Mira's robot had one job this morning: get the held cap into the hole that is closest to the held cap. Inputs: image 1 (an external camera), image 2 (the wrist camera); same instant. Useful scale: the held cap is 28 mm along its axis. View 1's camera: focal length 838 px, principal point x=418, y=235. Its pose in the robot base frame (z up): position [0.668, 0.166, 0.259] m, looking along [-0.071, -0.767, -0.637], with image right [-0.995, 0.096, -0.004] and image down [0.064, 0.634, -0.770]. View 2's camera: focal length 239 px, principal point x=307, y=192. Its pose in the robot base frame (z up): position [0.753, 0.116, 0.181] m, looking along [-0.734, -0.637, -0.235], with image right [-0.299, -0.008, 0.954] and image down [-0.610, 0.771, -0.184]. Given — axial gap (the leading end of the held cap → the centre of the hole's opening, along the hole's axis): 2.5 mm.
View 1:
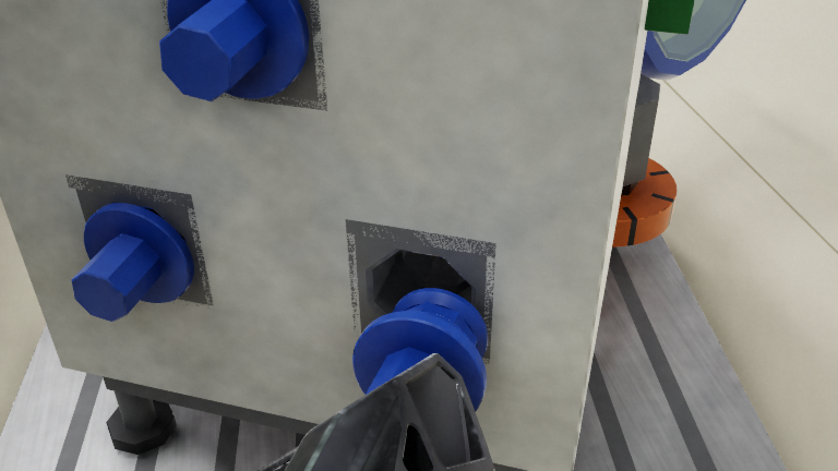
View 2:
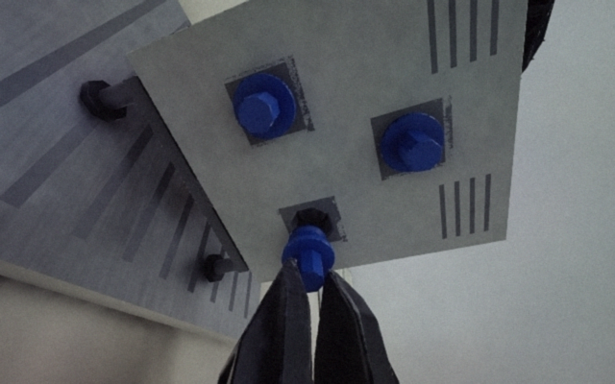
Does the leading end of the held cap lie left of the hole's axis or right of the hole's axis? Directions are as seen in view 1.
Right
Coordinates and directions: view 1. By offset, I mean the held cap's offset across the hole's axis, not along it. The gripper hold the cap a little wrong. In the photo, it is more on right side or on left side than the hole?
Right side
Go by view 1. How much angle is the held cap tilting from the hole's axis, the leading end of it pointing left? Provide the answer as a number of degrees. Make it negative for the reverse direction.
-3
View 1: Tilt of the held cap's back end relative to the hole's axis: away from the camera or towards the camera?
Towards
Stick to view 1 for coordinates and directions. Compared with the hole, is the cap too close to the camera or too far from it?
Too far
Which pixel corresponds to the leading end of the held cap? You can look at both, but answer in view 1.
x=442, y=324
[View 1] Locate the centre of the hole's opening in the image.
x=420, y=297
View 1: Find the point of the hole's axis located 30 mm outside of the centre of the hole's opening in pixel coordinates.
x=366, y=417
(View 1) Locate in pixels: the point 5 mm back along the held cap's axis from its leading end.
x=434, y=340
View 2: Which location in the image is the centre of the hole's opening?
x=310, y=225
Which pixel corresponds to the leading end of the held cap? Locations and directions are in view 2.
x=307, y=238
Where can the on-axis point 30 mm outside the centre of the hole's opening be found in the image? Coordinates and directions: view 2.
x=307, y=274
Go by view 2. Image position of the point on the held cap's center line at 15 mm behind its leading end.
x=308, y=259
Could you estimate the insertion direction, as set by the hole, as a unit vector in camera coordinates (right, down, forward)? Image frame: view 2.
[0.06, -0.48, 0.88]
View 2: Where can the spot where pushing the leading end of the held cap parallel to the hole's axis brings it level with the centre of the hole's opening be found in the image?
x=307, y=235
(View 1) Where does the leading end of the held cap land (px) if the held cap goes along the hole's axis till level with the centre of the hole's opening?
x=445, y=315
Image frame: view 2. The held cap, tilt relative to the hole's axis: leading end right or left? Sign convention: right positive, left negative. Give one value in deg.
-5
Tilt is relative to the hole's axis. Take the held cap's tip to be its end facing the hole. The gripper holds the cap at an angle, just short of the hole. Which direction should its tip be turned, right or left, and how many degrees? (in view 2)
Right, 5 degrees
